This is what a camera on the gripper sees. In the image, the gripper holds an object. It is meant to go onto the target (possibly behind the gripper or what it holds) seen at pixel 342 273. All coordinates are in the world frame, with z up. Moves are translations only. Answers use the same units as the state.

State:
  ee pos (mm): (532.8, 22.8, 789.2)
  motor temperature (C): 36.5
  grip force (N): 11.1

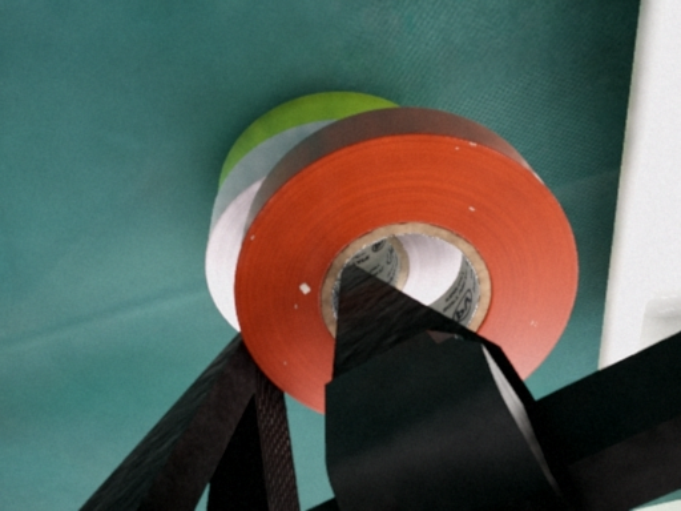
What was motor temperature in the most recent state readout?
36.5 C
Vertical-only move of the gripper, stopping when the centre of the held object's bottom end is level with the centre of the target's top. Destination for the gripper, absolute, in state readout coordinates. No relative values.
(532.8, 22.8, 773.7)
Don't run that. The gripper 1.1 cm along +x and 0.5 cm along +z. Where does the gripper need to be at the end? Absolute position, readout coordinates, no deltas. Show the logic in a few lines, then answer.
Now at (532.8, 22.8, 789.2)
Move by (11.0, 0.0, 5.0)
x: 532.8 + 11.0 = 543.8
y: 22.8 + 0.0 = 22.8
z: 789.2 + 5.0 = 794.2
Final answer: (543.8, 22.8, 794.2)
